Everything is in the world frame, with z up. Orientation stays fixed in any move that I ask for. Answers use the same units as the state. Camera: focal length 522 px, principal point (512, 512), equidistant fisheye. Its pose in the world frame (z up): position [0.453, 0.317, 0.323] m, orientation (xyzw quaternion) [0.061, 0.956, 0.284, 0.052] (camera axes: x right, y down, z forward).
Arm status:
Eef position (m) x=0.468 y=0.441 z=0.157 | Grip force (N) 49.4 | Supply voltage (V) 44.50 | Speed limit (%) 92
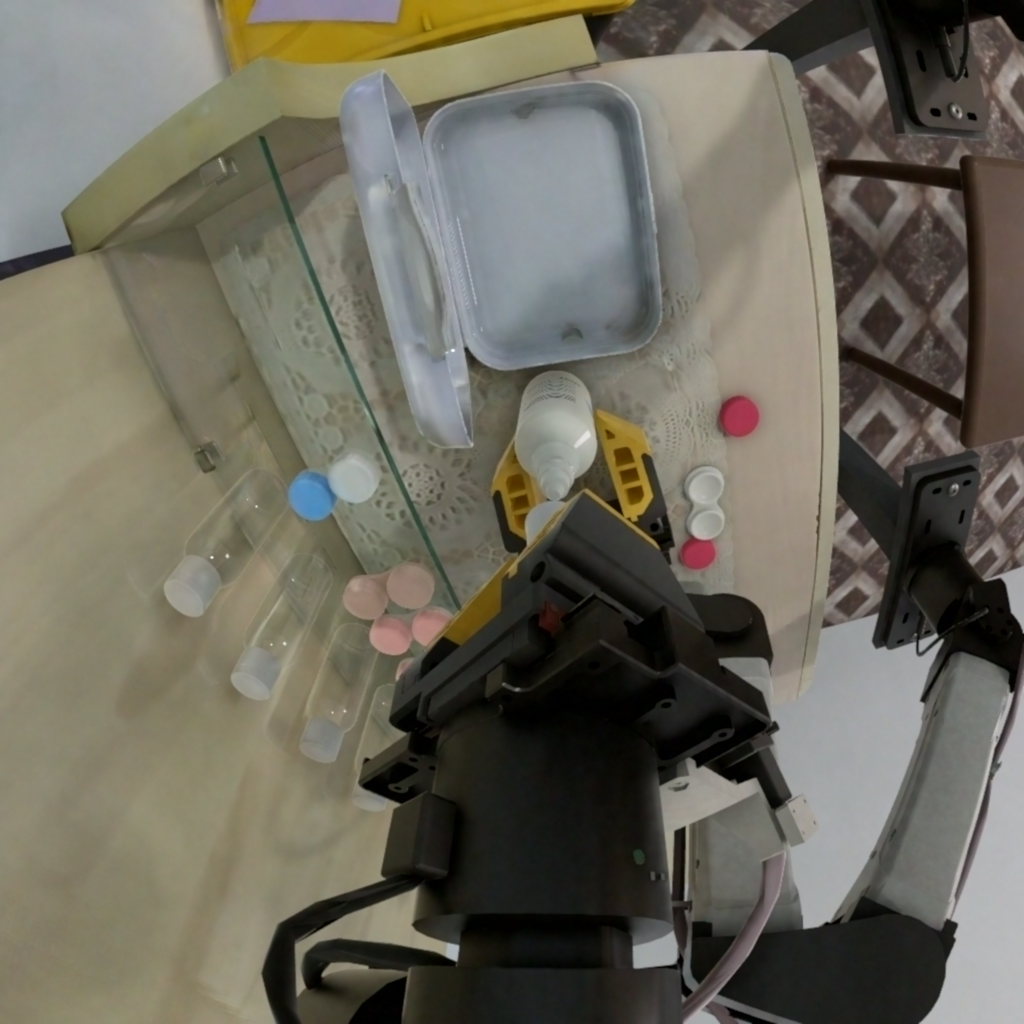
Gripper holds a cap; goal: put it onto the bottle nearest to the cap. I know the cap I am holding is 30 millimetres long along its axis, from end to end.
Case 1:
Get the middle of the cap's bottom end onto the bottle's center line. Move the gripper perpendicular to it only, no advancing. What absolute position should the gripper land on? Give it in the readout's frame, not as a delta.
x=0.467 y=0.439 z=0.157

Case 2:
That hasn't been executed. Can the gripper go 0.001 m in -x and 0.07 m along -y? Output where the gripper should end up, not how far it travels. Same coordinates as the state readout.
x=0.467 y=0.371 z=0.157
